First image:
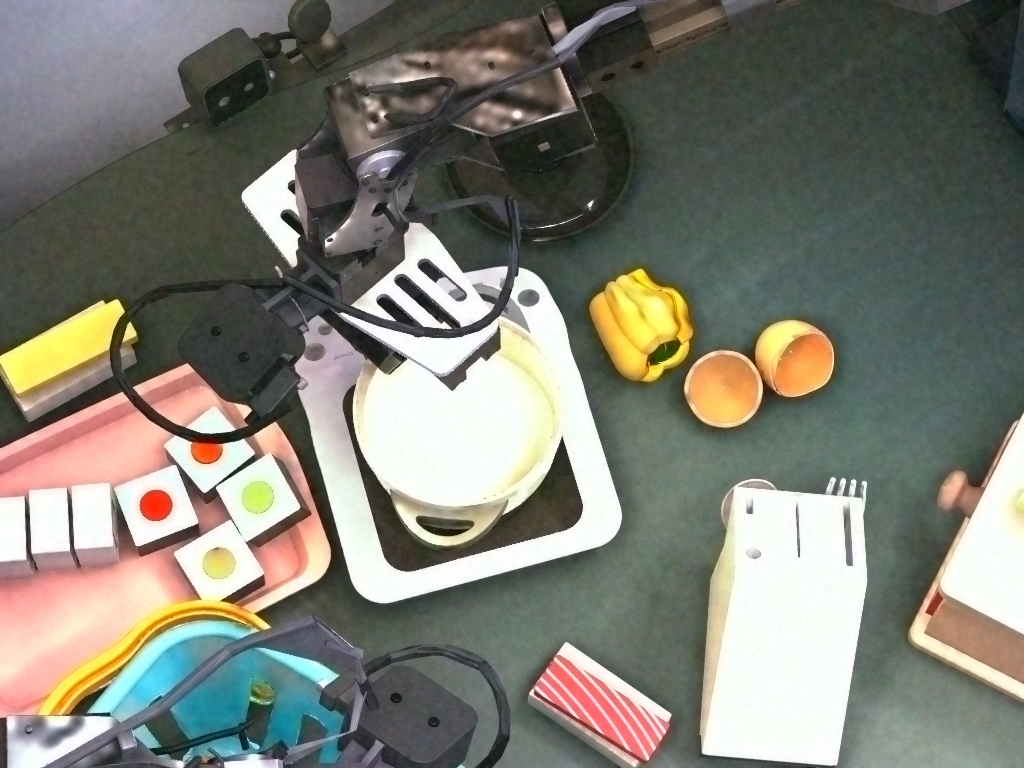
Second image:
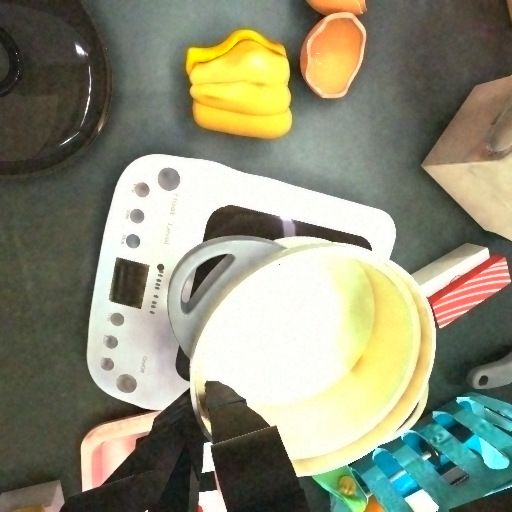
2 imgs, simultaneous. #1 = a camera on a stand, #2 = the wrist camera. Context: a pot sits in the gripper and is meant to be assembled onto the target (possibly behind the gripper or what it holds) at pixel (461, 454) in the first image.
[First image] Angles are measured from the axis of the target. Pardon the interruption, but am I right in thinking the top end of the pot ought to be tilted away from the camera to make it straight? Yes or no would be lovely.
No
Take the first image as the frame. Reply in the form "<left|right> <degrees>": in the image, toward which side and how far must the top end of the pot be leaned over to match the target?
right 3.3
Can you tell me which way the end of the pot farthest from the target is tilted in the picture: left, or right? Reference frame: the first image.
Left
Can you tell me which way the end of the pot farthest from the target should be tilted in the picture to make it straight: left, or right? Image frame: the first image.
Right
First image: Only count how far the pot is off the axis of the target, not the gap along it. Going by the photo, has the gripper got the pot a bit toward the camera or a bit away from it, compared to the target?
A bit away from the camera, 1.3 mm.
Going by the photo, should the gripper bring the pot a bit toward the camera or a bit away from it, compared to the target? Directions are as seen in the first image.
A bit toward the camera, 1.3 mm.
